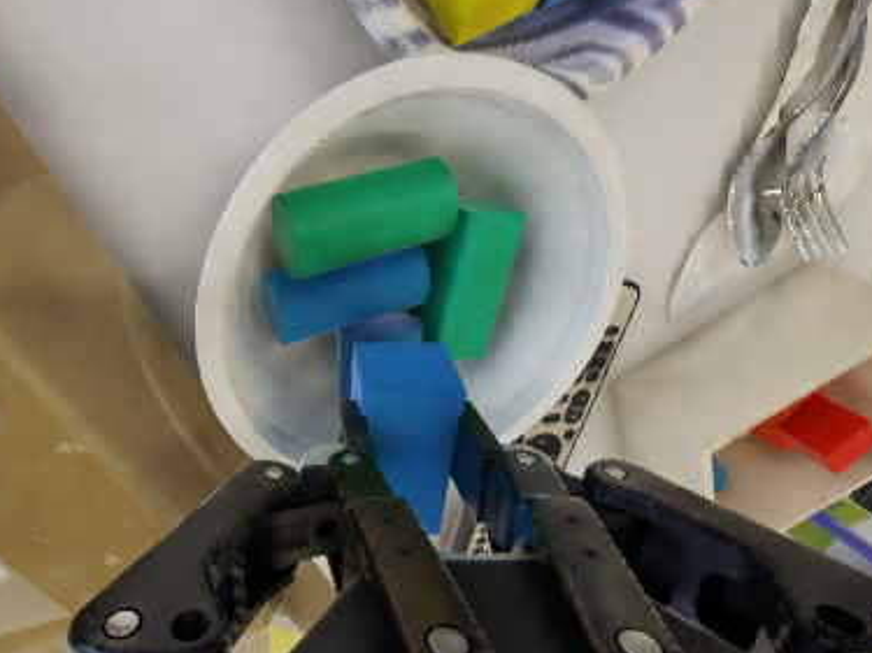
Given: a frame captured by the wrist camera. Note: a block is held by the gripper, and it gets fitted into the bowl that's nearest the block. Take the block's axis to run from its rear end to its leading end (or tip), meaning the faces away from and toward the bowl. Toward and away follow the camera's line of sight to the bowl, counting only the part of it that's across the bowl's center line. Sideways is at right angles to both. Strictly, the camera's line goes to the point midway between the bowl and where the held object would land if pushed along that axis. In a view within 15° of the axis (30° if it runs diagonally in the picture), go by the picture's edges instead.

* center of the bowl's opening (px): (427, 318)
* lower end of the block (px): (390, 414)
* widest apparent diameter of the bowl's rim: 430 px
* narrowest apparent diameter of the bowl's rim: 336 px
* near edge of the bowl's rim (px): (303, 153)
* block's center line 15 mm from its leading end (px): (397, 441)
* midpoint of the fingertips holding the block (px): (401, 425)
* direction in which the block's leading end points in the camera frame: [-0.02, -0.51, 0.86]
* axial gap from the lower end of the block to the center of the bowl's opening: 4.0 mm
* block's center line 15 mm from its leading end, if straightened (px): (408, 440)
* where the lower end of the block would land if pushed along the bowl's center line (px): (386, 408)

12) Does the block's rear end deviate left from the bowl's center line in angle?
yes

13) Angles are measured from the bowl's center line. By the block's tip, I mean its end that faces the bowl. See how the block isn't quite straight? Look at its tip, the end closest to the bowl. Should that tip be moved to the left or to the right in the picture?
Left

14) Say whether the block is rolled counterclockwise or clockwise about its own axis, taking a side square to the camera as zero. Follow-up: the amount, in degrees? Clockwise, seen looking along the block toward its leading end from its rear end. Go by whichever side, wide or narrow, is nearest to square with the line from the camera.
clockwise, 17 degrees

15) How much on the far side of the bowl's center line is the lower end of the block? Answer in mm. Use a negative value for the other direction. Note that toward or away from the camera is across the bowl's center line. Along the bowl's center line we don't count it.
19.6
